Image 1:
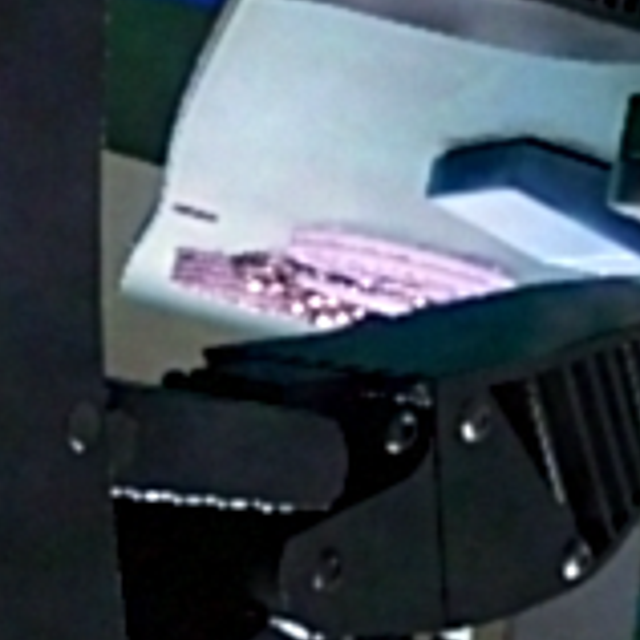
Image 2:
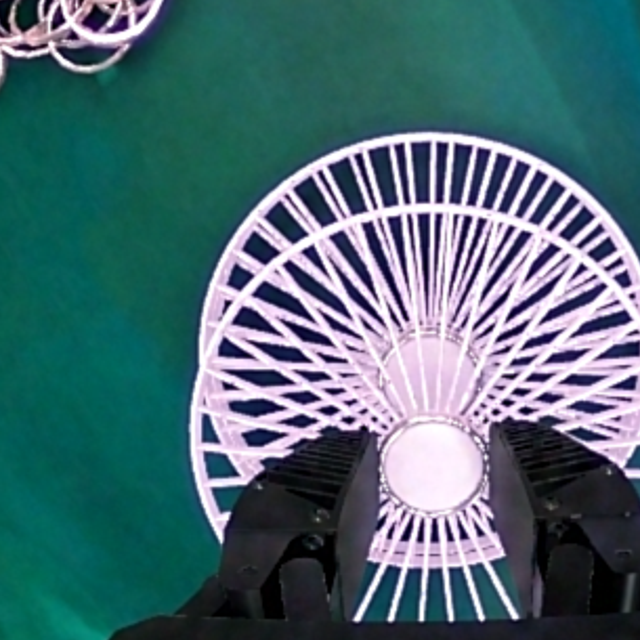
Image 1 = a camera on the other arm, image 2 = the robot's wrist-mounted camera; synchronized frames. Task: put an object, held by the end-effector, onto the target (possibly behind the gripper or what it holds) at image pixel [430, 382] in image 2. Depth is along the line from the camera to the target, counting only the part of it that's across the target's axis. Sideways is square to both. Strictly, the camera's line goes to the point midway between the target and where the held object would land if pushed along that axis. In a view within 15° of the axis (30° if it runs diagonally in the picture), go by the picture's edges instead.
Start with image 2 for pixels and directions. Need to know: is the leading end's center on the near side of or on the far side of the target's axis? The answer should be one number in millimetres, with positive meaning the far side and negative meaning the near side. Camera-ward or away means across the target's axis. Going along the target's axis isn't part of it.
18.8

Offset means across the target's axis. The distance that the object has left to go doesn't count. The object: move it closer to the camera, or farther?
Closer

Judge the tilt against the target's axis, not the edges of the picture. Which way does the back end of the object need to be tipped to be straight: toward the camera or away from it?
The back end needs to be tipped away from the camera.

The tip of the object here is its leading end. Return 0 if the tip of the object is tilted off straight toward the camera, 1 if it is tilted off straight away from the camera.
1
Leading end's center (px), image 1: (412, 302)
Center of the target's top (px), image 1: (397, 287)
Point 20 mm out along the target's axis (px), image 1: (391, 320)
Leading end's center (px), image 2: (433, 452)
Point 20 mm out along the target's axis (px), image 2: (430, 409)
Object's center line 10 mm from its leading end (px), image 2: (433, 465)
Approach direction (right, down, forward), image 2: [0.01, -0.43, 0.90]
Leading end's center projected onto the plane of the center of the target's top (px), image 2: (432, 440)
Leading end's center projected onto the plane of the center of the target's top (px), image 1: (415, 289)

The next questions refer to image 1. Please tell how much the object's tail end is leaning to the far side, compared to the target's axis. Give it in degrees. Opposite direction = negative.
4

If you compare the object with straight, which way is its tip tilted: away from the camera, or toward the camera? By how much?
Toward the camera, 4 degrees
